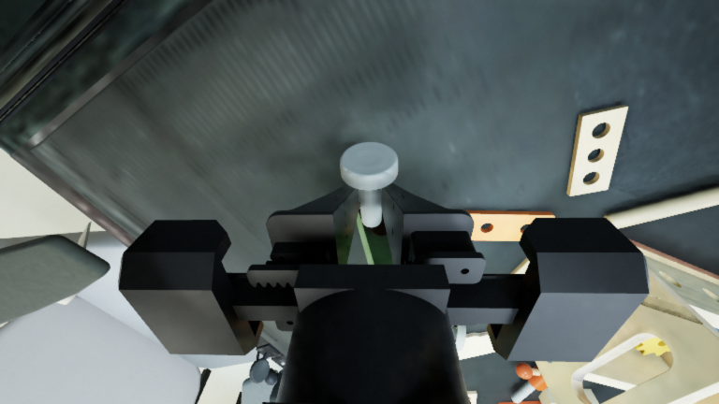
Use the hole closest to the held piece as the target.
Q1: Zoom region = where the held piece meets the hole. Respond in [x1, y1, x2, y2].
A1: [310, 160, 410, 260]
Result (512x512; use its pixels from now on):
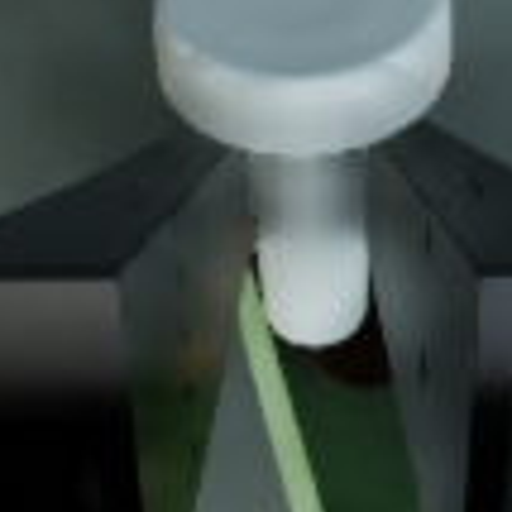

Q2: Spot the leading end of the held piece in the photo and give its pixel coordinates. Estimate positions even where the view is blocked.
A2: (315, 307)

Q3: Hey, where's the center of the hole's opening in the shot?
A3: (365, 338)

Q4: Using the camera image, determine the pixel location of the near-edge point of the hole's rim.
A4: (366, 386)

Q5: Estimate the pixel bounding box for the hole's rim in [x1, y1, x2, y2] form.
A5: [307, 293, 422, 386]

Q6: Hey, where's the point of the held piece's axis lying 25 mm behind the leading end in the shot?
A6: (309, 177)

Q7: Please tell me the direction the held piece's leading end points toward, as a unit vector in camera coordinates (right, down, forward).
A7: [0.06, 0.69, 0.72]

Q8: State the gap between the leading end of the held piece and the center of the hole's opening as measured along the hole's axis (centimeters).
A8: 0.5

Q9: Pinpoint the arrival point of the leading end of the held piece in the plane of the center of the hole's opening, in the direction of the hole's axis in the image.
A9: (316, 330)

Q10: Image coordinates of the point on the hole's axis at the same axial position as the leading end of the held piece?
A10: (365, 315)

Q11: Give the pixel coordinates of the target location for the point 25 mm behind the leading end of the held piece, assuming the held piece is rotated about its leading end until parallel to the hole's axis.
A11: (310, 185)

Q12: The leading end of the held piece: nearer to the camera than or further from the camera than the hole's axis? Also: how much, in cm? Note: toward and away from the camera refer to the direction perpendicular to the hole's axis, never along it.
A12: 0.1 cm further

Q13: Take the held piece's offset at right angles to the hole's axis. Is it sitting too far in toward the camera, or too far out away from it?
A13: Too far out away from it

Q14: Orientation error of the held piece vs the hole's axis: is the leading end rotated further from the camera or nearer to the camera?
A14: nearer

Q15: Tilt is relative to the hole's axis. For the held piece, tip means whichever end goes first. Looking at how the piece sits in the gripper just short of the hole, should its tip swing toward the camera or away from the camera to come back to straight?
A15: Its tip should swing 3° away from the camera.
